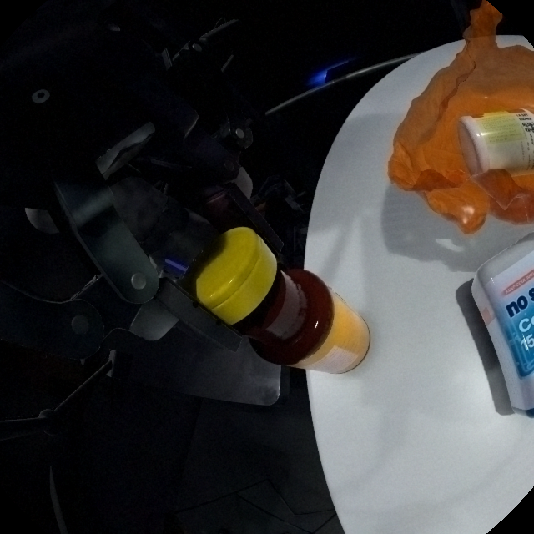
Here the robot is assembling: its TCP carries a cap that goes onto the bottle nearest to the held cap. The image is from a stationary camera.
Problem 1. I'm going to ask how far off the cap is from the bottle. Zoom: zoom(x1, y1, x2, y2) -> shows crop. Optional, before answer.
zoom(180, 180, 370, 370)
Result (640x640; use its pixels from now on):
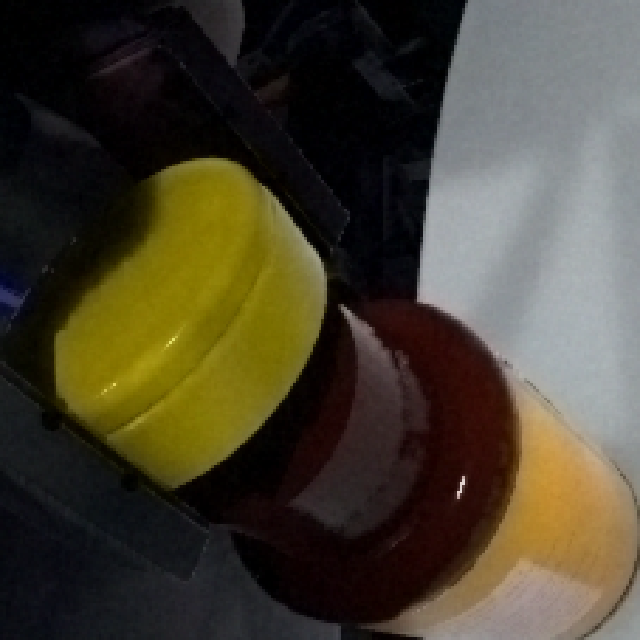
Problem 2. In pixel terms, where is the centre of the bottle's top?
(247, 397)
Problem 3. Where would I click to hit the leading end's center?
(188, 354)
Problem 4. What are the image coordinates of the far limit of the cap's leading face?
(122, 321)
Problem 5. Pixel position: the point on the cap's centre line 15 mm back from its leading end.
(106, 276)
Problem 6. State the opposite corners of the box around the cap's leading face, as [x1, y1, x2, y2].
[72, 231, 326, 498]
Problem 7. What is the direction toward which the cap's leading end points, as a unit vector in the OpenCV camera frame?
[0.56, 0.62, 0.55]
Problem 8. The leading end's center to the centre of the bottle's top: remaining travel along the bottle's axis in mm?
8 mm
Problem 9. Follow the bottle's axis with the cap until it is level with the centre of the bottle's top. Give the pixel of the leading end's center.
(231, 377)
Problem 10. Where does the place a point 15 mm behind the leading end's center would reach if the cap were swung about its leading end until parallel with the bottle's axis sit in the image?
(97, 302)
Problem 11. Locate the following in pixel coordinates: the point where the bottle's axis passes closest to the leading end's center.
(204, 374)
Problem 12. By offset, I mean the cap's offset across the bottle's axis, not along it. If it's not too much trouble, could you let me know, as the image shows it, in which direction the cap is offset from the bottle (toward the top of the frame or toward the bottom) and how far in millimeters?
Toward the top of the frame, 1 mm
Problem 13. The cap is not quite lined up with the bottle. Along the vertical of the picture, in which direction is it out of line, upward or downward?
Upward
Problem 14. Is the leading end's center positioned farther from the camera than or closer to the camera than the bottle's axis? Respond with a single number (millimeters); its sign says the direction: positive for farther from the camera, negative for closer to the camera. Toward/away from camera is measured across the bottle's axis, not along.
4
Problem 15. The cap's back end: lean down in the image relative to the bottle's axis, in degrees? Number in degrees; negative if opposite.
-11.8
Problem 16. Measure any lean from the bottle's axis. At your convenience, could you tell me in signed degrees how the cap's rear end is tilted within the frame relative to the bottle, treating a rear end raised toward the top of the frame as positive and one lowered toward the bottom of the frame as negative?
+11.8°
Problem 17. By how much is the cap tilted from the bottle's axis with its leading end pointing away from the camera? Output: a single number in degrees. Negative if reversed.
-6.8
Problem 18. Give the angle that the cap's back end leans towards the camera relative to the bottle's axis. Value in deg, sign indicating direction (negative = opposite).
-6.8
